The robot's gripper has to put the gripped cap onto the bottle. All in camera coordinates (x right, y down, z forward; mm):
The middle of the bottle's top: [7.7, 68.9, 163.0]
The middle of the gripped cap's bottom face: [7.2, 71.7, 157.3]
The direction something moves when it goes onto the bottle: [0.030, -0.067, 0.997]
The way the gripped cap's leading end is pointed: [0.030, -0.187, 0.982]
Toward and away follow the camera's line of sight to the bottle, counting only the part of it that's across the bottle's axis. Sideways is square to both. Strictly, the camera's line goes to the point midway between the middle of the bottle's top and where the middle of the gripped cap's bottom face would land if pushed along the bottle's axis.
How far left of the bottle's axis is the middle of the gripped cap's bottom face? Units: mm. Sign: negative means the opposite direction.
0.4

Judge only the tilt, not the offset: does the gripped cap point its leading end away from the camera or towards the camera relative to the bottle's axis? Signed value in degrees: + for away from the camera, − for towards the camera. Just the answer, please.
-7

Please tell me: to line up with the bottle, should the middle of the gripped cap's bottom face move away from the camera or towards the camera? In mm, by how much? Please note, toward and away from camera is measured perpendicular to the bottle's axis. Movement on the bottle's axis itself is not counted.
Towards, 2.5 mm
